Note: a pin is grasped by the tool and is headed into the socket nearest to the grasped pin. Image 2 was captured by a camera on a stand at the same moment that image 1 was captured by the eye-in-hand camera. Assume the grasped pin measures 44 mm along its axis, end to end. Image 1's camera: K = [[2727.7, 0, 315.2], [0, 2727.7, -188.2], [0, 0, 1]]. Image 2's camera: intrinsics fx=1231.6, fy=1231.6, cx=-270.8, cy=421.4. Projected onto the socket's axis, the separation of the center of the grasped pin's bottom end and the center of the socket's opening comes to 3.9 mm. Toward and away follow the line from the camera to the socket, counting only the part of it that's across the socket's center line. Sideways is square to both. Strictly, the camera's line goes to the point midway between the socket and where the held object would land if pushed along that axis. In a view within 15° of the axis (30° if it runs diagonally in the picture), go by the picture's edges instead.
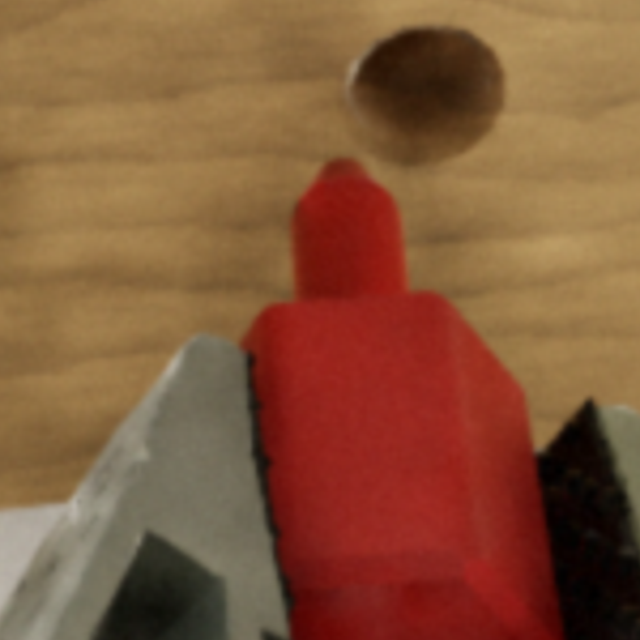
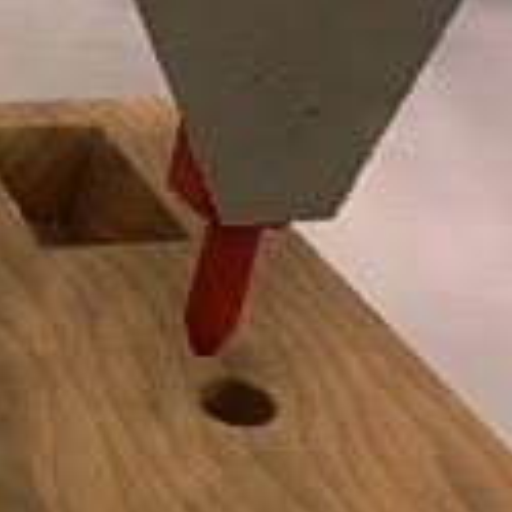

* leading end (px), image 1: [342, 176]
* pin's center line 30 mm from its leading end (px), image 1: [368, 501]
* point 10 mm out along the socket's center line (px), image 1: [449, 186]
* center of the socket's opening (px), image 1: [422, 96]
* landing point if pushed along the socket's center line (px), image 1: [333, 141]
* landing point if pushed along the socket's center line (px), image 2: [194, 376]
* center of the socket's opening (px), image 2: [234, 401]
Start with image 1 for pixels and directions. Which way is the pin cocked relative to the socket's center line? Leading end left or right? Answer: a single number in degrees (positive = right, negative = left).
5
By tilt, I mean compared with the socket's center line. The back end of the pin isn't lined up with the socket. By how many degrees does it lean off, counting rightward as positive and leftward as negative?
-5°
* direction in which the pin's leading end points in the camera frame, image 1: [-0.04, -0.47, 0.88]
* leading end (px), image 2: [202, 353]
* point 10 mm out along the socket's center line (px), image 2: [256, 340]
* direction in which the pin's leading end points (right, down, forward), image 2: [-0.01, 0.83, 0.55]
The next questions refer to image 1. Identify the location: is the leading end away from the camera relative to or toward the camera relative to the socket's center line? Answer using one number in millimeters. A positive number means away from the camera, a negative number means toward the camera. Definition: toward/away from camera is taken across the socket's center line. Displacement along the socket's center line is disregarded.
1.6
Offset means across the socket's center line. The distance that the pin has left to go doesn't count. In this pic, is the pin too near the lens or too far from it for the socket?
Too far
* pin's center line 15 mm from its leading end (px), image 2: [228, 251]
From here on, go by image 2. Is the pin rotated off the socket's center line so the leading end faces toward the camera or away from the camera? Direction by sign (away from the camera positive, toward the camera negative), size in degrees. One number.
-4
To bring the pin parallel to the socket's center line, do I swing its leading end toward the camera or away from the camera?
away
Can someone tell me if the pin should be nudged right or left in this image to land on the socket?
It should be nudged right.
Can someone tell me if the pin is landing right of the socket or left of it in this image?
It's landing left of it.
